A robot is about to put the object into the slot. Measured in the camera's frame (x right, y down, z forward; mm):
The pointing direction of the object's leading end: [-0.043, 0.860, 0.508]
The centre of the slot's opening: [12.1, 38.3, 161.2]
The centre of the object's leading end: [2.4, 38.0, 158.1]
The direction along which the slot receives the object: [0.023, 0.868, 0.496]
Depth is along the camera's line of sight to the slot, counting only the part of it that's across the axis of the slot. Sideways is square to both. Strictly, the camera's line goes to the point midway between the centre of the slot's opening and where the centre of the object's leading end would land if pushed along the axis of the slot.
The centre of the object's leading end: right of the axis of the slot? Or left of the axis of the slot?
left
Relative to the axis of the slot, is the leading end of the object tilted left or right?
left
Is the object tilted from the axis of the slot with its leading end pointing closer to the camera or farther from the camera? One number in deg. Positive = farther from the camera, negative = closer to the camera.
1
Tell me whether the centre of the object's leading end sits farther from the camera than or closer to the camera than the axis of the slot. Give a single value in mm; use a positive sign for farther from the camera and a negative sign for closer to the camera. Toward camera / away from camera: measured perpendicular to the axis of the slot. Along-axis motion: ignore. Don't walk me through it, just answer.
-3
